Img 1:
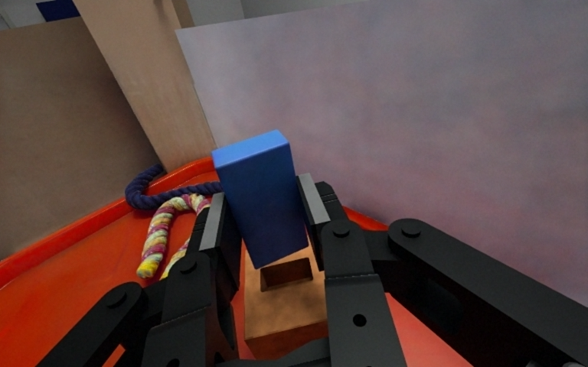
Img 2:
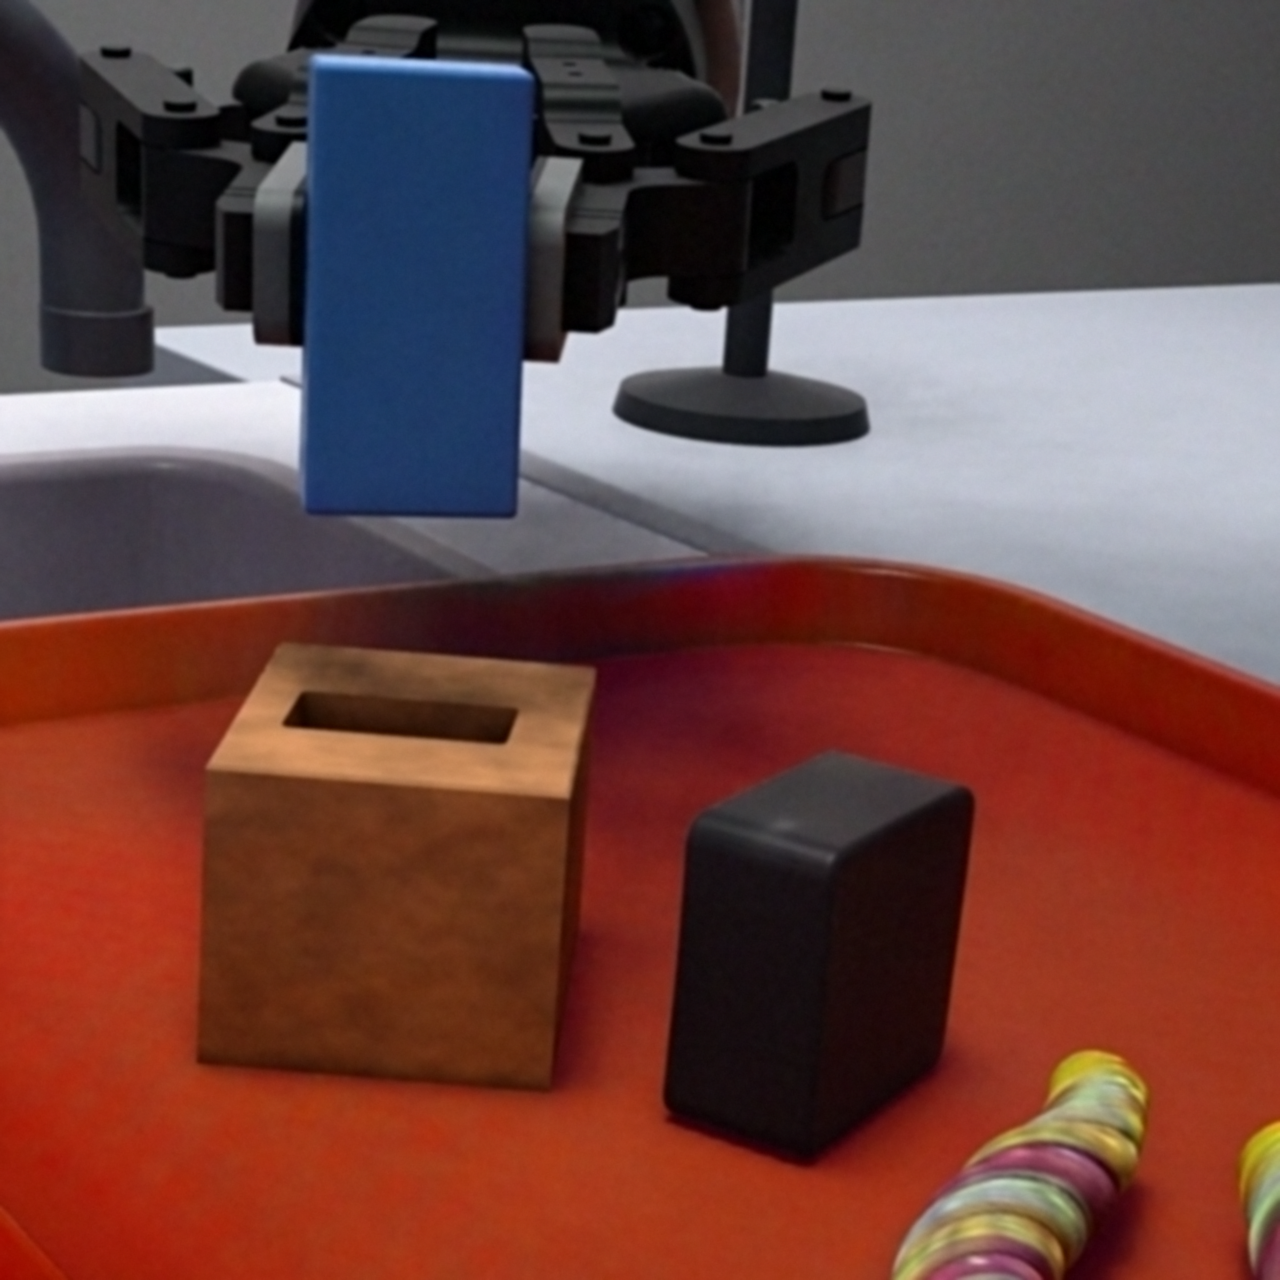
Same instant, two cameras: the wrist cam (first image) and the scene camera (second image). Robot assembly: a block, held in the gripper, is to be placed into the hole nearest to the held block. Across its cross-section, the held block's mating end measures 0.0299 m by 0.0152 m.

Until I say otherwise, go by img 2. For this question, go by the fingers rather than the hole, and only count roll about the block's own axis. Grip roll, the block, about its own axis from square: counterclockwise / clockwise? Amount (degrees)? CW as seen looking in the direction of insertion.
counterclockwise, 13°
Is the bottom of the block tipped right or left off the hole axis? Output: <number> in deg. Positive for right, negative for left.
0
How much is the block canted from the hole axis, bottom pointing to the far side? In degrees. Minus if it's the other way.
0
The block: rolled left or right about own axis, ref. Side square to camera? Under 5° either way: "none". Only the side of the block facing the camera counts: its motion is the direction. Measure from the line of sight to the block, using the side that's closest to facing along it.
right
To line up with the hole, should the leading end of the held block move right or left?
right
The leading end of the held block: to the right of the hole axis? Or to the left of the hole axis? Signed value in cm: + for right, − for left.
-0.1
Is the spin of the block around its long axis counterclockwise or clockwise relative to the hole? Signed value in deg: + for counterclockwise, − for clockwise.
14
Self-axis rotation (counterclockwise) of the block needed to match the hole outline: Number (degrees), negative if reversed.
-14
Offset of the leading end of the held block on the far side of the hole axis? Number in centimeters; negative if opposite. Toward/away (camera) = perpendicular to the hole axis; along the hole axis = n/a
0.6
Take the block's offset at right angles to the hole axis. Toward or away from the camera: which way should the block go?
Toward the camera
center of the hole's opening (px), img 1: [285, 273]
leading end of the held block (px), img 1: [278, 248]
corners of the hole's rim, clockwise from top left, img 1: [259, 268], [308, 256], [314, 280], [260, 292]
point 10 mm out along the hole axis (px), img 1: [282, 263]
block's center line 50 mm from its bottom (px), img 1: [253, 169]
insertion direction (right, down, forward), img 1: [0.18, 0.80, 0.58]
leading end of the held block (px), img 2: [407, 505]
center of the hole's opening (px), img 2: [402, 717]
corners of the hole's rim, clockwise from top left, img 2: [300, 690], [519, 708], [508, 745], [280, 726]
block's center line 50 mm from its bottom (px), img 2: [423, 145]
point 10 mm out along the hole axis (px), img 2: [405, 649]
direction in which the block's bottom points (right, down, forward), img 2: [-0.07, 0.96, 0.28]
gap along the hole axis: 2.9 cm
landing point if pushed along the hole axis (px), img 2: [397, 704]
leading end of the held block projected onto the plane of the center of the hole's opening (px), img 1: [289, 281]
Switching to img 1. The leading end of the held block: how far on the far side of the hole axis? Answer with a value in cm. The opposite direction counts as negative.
-0.6
